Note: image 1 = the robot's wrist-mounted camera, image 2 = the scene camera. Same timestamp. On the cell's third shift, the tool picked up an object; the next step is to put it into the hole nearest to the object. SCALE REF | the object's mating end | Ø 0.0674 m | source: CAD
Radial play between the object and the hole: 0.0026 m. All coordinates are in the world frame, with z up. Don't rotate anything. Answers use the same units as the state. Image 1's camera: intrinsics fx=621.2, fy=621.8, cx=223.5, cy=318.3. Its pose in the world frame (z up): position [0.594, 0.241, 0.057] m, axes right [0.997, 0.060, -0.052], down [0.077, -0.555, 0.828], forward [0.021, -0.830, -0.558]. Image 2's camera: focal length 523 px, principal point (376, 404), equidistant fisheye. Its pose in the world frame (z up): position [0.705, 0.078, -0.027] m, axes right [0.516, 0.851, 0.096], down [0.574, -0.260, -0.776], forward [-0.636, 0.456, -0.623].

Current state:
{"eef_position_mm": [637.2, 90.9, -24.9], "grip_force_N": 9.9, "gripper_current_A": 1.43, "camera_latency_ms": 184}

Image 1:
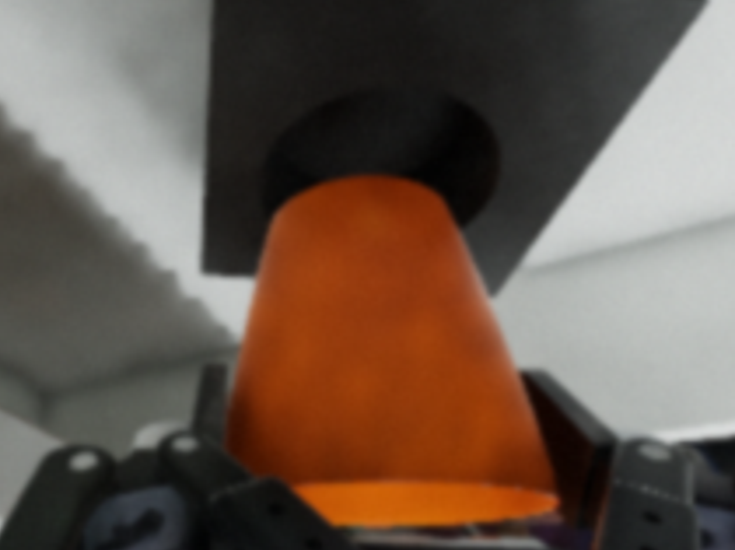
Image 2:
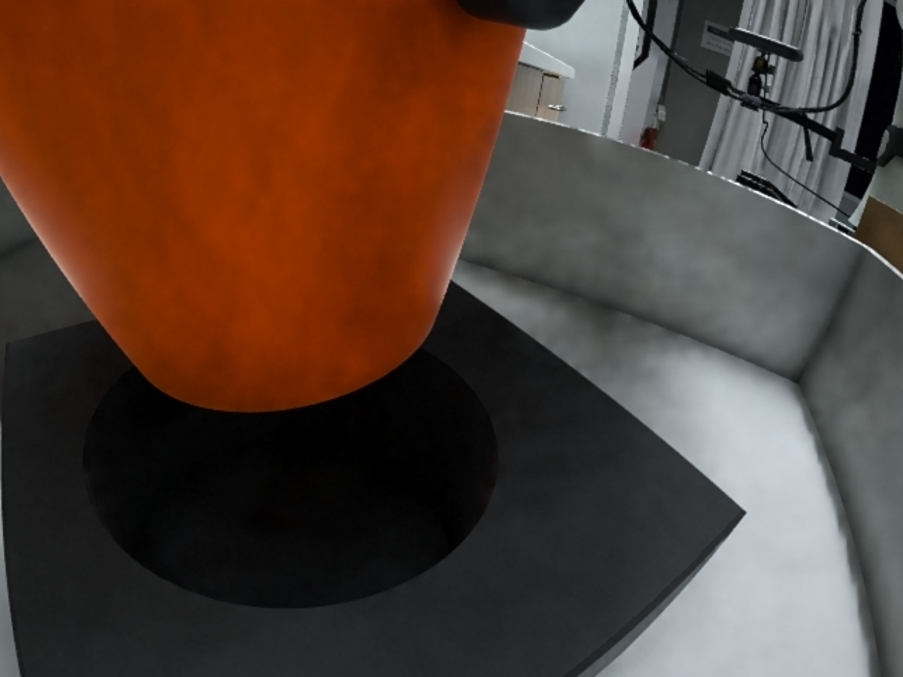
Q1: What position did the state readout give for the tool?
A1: [637.2, 90.9, -24.9]
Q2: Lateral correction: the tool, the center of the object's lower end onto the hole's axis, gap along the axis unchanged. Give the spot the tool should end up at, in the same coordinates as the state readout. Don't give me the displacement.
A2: [644.6, 89.2, -24.9]
